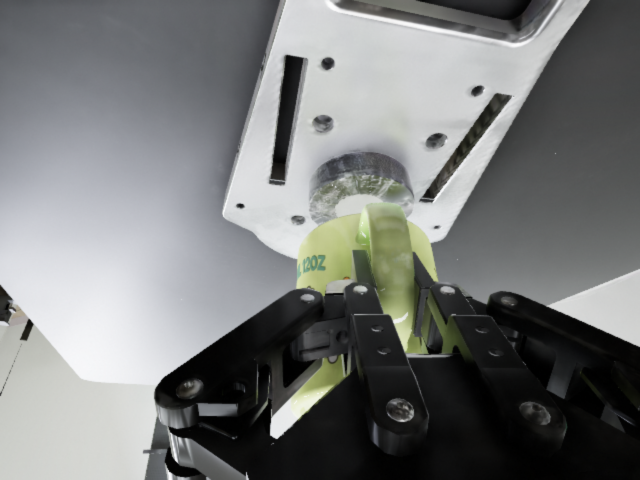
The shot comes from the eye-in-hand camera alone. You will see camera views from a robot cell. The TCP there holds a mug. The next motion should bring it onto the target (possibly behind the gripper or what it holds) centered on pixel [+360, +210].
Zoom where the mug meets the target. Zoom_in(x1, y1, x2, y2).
zoom_in(270, 140, 450, 320)
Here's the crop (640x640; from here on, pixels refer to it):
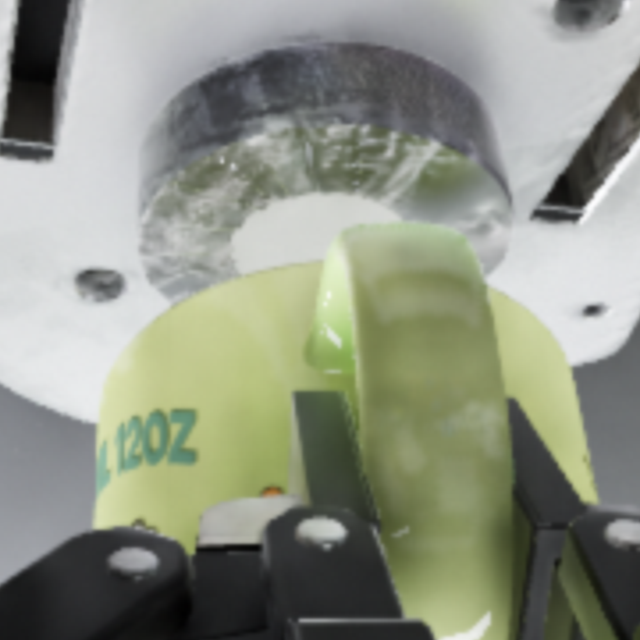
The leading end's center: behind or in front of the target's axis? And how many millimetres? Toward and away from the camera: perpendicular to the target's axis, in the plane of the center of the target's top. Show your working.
Leading end at [332, 415], target at [322, 251]
Gap along the axis ≈ 31.0 mm
Pushed straight on, it lands at [321, 276]
Its miss has a component of 24.8 px away from the viewer
Scale that way ≈ 2.95 px/mm
Offset = 24.8 / 2.95 = 8.4 mm
So: 8.4 mm behind
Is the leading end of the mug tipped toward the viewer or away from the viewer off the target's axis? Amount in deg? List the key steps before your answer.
If it were straight, the mug would be seen about 62° from end-on
It's seen about 54° from end-on
Its back end leans 62 - 54 = 8° toward the viewer, so its leading end points away from the viewer
So: 8 deg away
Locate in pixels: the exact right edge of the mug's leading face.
[570, 397]
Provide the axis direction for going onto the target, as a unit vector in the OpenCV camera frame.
[-0.01, -0.86, 0.52]
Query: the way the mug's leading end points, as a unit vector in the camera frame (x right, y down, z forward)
[0.01, -0.78, 0.63]
